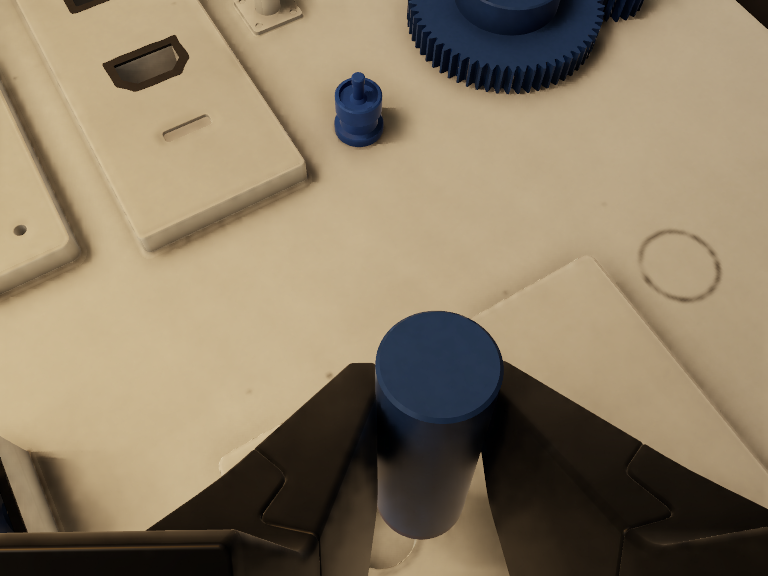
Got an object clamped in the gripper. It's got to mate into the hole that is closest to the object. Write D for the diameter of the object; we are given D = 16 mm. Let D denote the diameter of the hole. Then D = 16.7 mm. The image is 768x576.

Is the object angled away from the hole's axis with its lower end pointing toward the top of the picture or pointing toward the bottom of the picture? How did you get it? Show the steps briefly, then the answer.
Lower end at (419, 495)
30 mm back along its center line: (430, 426)
If it were straight, that would be at (433, 456)
The difference has a component of 31.4 px toward the top of the picture
At about 6.86 px/mm, that's 31.4 / 6.86 = 4.6 mm
Its upper end leans asin(4.6 / 30) = 9° that way, so its lower end points toward the bottom of the picture
Final answer: down

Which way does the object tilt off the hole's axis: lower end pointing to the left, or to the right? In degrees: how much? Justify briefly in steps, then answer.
Lower end at (419, 495)
30 mm back along its center line: (430, 426)
If it were straight, that would be at (433, 456)
The difference has a component of 2.1 px to the left
At about 6.91 px/mm, that's 2.1 / 6.91 = 0.3 mm
Its upper end leans asin(0.3 / 30) = 1° that way, so its lower end points to the right
Final answer: right, 1°

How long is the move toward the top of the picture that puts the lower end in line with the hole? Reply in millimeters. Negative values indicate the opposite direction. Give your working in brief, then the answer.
Lower end at (419, 495), hole at (379, 526)
Gap along the axis ≈ 28.1 mm
Pushed straight in, it lands at (411, 518)
Its miss has a component of 8.0 px toward the top of the picture
Scale that way ≈ 4.85 px/mm
Offset = 8.0 / 4.85 = 1.6 mm
Final answer: -1.6
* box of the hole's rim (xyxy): [340, 486, 417, 568]
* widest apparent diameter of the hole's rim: 82 px
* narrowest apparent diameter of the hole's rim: 78 px
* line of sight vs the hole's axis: 8°
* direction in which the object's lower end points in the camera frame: [-0.01, 0.57, 0.82]
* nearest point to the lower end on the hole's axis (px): (381, 504)
